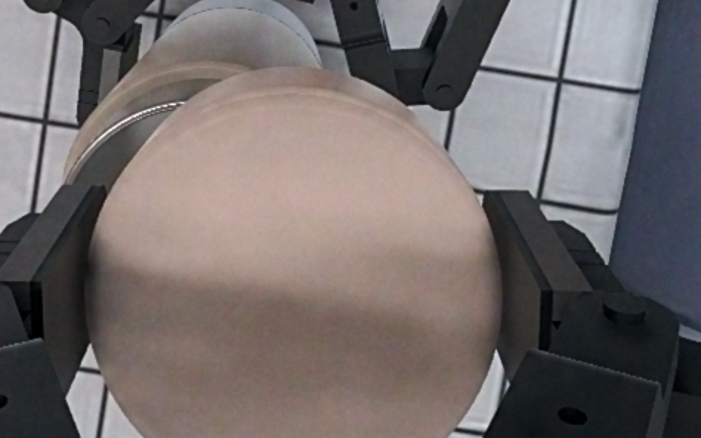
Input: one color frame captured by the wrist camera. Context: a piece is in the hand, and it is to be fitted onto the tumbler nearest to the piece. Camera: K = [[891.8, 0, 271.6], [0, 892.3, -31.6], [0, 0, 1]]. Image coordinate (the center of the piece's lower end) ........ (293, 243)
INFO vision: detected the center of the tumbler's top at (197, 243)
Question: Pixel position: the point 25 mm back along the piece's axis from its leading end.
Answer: (291, 299)
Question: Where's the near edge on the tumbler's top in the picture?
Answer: (212, 97)
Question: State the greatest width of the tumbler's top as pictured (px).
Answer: 295 px
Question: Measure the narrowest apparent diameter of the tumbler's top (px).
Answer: 285 px
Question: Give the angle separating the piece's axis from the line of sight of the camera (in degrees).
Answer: 19°
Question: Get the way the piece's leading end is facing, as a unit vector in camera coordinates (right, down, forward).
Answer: [0.03, -0.02, 1.00]
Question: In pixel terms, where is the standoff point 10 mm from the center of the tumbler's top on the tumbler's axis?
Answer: (192, 264)
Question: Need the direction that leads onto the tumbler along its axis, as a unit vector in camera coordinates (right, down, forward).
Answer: [0.01, -0.07, 1.00]
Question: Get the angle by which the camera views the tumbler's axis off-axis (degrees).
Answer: 22°
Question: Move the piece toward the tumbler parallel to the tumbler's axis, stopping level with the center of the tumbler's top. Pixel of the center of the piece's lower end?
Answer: (292, 219)
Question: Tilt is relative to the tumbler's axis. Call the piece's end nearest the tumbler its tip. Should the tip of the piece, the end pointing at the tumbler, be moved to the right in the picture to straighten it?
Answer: No
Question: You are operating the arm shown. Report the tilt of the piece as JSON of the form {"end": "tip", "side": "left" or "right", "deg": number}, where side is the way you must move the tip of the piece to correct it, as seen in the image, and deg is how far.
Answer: {"end": "tip", "side": "left", "deg": 2}
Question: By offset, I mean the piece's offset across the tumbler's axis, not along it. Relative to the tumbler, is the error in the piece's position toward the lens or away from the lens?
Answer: Toward the lens
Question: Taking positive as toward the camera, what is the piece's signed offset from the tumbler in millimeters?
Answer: +6.7 mm
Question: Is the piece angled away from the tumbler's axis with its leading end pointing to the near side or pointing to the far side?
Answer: far side
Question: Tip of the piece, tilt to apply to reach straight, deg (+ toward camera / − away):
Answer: 3°
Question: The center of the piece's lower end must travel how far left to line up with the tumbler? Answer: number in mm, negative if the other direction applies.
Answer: 17.7
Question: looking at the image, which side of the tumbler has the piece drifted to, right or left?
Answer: right
